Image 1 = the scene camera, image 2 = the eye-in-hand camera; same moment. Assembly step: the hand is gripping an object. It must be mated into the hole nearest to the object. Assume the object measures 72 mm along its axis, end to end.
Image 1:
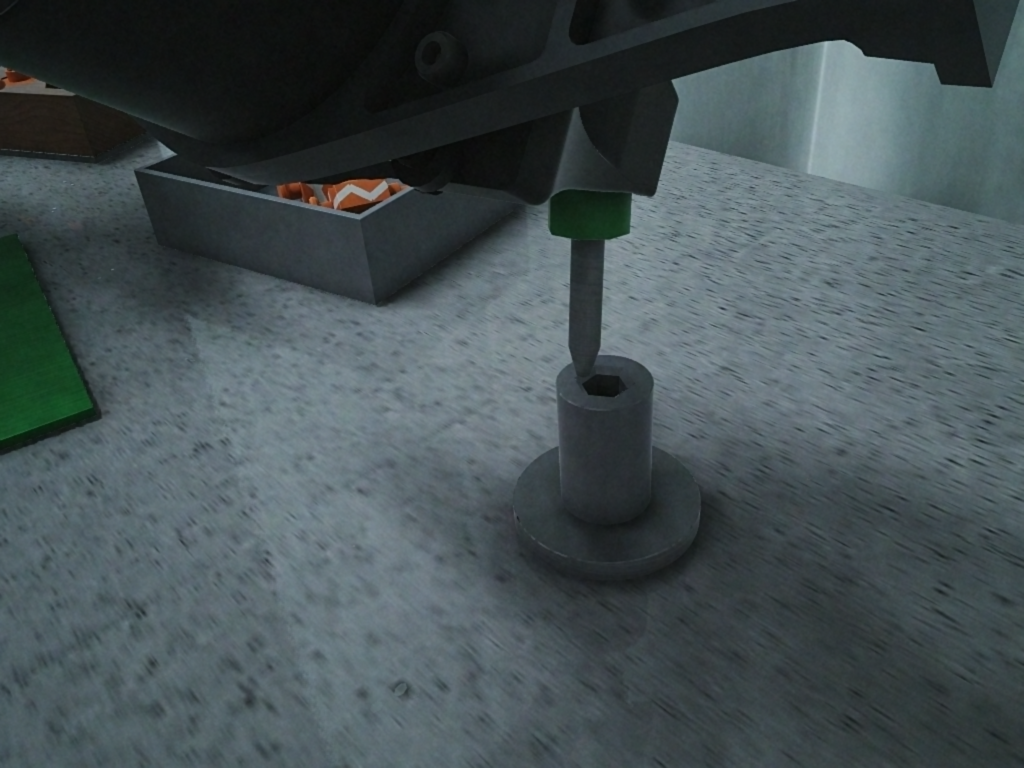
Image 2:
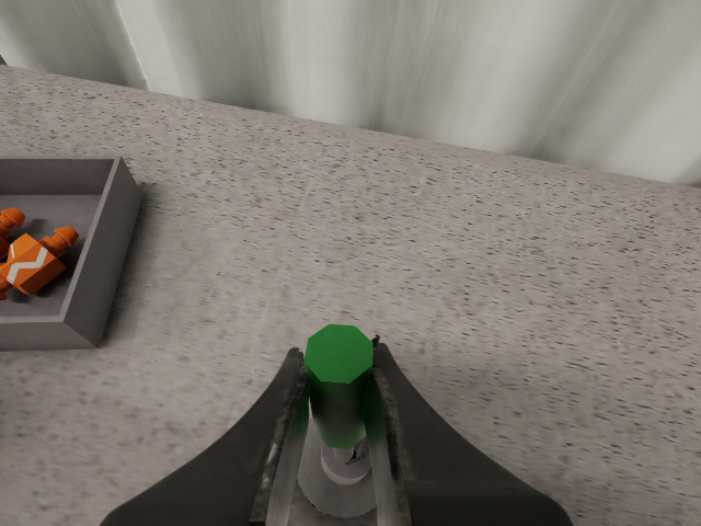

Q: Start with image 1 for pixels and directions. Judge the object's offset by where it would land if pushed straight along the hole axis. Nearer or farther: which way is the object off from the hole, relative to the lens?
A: Nearer

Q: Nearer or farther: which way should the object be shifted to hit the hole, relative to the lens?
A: Farther

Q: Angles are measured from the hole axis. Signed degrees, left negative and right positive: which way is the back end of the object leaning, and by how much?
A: +3°

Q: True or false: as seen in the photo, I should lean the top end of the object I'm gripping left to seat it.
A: True

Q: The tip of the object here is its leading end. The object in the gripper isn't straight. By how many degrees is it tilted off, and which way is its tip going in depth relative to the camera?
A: 12°, tip toward the camera

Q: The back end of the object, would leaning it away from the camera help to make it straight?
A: No

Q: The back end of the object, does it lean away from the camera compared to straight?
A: Yes

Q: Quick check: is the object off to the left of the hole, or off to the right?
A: It's off to the left.

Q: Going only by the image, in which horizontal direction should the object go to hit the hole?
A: Rightward

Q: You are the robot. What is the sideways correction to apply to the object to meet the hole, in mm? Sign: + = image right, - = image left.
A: +4.6 mm
